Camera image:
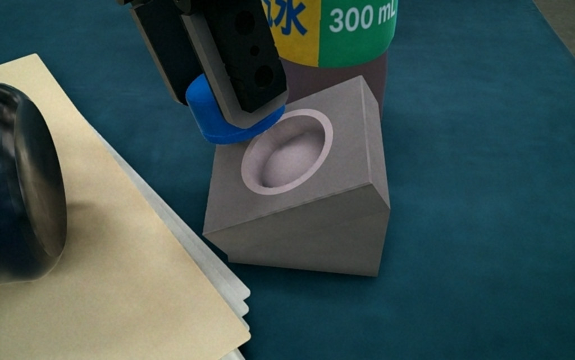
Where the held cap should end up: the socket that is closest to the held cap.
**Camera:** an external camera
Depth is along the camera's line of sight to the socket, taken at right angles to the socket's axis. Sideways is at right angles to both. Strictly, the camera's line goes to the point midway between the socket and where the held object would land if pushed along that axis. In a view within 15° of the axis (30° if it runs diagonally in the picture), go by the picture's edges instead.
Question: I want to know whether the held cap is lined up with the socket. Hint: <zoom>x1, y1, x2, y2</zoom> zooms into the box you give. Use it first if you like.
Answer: <zoom>200, 20, 400, 220</zoom>
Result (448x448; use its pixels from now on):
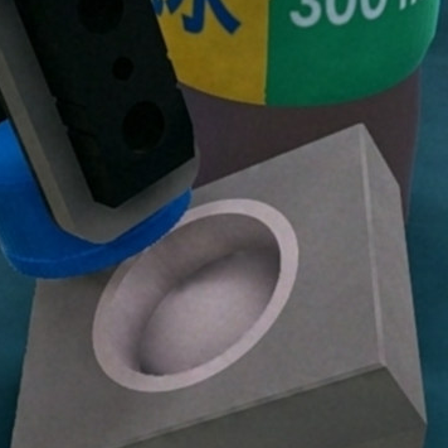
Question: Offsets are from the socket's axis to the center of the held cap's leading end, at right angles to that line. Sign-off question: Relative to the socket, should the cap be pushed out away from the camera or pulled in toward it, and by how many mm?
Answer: In toward the camera, 10 mm
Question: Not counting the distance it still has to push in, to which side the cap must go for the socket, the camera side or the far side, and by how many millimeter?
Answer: To the camera side, 10 mm.
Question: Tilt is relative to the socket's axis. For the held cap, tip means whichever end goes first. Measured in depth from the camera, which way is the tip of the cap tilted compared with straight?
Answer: Toward the camera
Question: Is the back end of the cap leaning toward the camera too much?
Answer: No
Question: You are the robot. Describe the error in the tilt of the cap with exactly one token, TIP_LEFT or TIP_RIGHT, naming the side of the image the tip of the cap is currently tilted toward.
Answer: TIP_LEFT
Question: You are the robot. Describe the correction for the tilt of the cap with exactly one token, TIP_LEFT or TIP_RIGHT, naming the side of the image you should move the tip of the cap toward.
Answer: TIP_RIGHT
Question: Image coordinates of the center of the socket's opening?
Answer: (191, 291)
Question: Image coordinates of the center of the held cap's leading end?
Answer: (98, 221)
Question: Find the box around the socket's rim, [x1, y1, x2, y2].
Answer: [108, 213, 281, 375]
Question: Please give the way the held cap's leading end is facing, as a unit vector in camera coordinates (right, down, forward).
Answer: [0.31, 0.77, 0.56]
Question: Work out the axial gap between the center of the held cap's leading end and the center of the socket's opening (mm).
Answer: 15
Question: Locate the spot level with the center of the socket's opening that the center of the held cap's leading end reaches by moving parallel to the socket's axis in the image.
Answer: (148, 278)
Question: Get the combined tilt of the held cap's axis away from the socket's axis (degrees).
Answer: 18
